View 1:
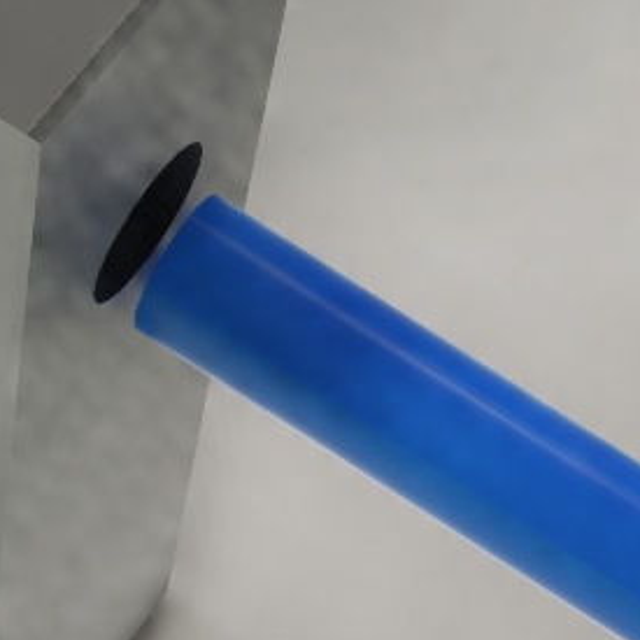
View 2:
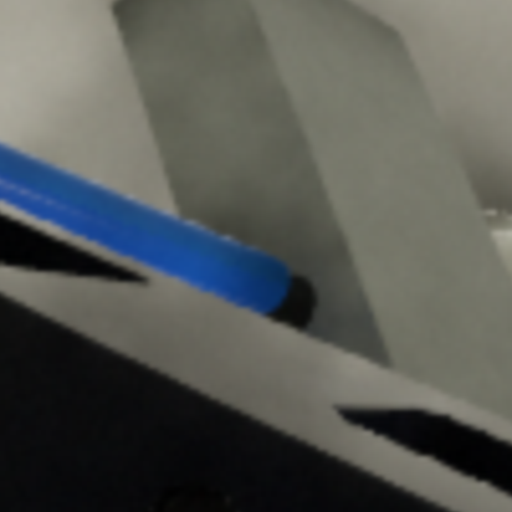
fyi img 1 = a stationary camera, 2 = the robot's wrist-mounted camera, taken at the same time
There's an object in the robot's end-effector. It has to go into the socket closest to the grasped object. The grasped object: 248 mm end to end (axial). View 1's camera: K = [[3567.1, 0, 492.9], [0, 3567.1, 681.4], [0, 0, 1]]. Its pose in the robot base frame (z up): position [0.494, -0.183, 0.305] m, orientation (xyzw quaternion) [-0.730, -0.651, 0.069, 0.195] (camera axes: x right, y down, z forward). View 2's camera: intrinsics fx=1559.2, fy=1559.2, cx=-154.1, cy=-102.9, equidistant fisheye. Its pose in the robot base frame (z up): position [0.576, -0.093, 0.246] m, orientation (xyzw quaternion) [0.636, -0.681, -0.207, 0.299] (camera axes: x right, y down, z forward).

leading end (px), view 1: (174, 260)
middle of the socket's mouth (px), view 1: (148, 223)
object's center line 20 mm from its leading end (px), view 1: (500, 472)
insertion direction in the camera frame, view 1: [-0.84, -0.54, 0.08]
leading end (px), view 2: (266, 286)
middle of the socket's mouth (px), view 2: (286, 308)
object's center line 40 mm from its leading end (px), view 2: (64, 203)
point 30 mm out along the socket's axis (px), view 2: (138, 251)
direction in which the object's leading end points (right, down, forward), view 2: [0.75, 0.40, 0.52]
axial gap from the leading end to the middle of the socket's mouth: 1.3 mm
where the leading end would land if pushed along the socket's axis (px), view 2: (271, 288)
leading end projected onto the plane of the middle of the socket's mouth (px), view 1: (153, 247)
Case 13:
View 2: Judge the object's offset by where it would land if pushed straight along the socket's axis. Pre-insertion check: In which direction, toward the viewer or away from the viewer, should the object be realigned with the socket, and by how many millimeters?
Toward the viewer, 3.5 mm
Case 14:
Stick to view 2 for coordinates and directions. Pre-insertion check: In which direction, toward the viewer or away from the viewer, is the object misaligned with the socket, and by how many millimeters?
Away from the viewer, 3.5 mm
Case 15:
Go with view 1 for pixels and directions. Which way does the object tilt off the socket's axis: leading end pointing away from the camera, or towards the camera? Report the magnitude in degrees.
away, 1 degree
